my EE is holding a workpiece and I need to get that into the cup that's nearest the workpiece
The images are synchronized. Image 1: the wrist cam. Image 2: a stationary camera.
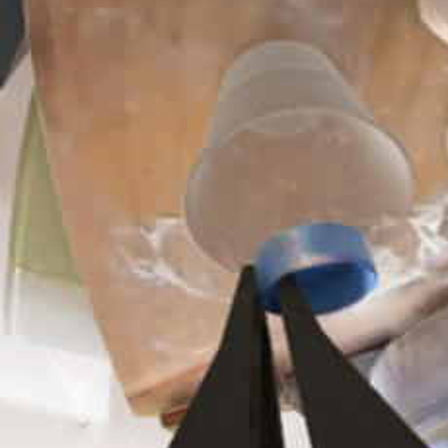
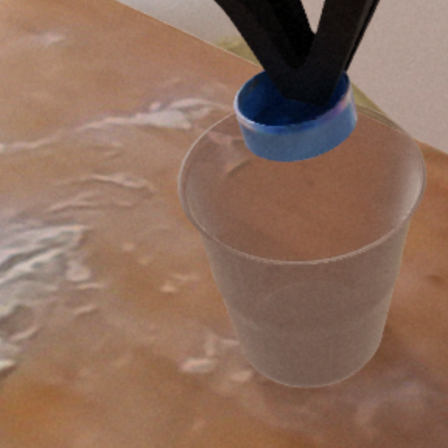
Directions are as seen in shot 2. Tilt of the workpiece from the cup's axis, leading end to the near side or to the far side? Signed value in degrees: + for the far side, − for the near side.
-4

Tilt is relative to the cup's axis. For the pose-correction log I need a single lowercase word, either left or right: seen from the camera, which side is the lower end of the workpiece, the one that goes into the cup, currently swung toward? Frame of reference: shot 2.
right

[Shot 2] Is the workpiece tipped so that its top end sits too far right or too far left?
left

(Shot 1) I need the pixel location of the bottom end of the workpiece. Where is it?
[311, 253]

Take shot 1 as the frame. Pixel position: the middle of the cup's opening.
[301, 210]

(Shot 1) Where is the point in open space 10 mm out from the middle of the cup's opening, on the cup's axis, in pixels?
[306, 234]

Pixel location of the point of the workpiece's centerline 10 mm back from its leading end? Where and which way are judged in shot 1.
[317, 285]

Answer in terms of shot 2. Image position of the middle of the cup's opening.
[303, 171]

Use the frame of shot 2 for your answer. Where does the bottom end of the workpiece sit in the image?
[301, 127]

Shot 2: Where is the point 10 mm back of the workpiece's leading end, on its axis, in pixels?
[293, 99]

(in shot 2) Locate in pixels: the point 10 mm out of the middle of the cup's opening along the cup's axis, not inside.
[302, 146]

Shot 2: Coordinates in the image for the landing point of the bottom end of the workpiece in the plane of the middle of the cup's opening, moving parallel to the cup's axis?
[303, 172]

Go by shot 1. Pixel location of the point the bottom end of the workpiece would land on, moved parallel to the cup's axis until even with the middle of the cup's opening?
[302, 210]

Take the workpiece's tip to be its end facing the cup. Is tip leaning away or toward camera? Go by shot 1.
toward
